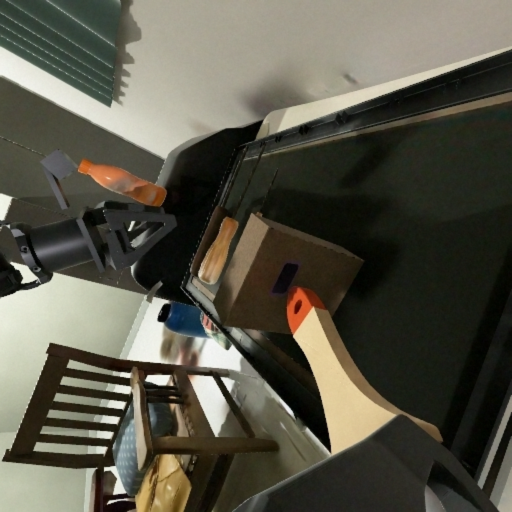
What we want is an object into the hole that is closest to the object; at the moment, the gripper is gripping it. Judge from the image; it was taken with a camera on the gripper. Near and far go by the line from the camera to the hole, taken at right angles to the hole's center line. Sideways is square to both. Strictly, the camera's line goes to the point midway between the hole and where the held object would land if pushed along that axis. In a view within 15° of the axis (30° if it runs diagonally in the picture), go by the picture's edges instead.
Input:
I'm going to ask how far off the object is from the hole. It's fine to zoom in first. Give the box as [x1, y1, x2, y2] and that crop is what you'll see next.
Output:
[250, 210, 440, 400]
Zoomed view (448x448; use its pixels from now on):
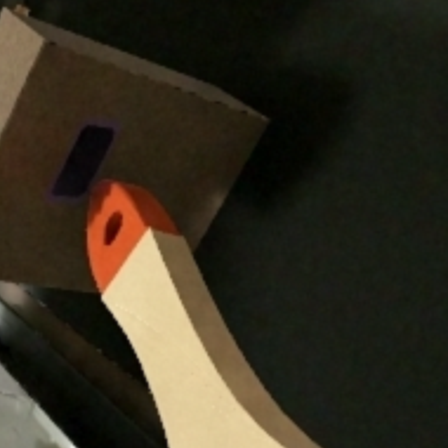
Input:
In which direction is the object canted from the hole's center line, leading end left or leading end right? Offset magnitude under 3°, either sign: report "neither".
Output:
right
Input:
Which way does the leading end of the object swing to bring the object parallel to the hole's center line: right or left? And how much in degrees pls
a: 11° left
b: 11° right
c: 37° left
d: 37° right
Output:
a
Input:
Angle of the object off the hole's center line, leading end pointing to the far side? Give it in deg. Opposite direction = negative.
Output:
12
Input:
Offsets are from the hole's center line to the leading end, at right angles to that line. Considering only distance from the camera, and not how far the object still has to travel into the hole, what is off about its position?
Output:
It is too far from the camera
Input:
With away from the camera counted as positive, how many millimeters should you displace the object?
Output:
-2.4 mm
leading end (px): (106, 188)
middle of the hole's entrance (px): (83, 162)
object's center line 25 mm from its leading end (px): (130, 242)
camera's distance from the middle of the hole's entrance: 18.9 cm
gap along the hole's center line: 11.3 mm
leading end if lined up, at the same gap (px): (103, 182)
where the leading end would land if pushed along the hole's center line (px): (86, 168)
